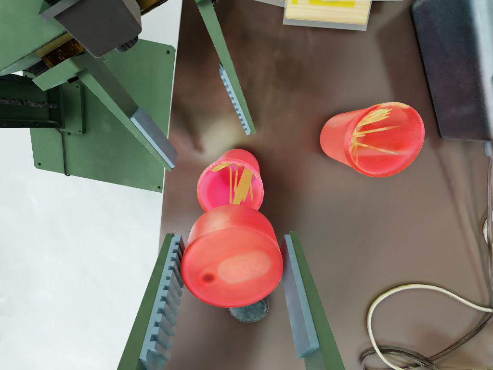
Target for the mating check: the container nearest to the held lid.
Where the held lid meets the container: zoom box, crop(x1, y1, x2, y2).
crop(140, 110, 360, 330)
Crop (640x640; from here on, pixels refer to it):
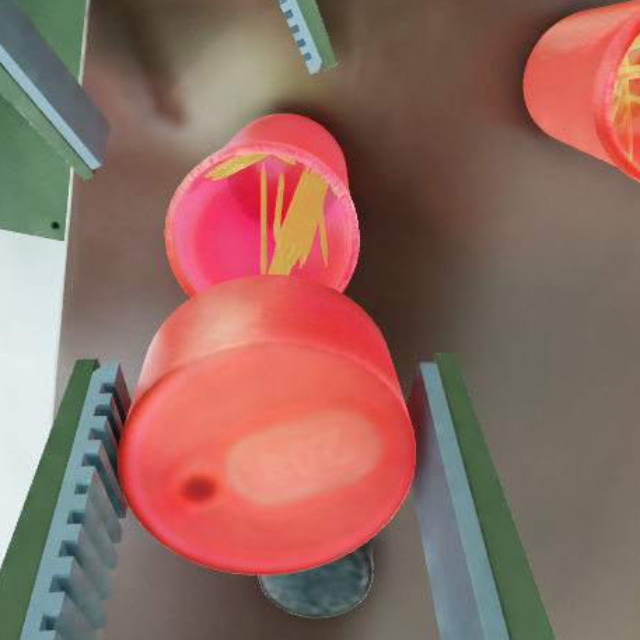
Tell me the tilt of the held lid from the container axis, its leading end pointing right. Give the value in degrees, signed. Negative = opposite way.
-6
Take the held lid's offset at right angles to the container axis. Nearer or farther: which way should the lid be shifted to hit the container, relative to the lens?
Nearer
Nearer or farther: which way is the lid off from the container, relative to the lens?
Farther
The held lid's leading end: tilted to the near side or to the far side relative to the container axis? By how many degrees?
Near side, 2 degrees
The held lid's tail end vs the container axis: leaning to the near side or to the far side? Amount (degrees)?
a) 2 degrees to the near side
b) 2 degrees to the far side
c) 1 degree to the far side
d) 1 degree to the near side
b
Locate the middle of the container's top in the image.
(261, 242)
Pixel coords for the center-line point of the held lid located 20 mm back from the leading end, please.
(269, 459)
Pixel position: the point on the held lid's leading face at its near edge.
(299, 277)
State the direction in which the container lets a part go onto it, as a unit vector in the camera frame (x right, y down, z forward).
[0.03, -0.29, 0.96]
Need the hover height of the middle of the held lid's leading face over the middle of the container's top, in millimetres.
28.8 mm
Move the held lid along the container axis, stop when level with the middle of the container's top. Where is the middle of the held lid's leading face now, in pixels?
(281, 321)
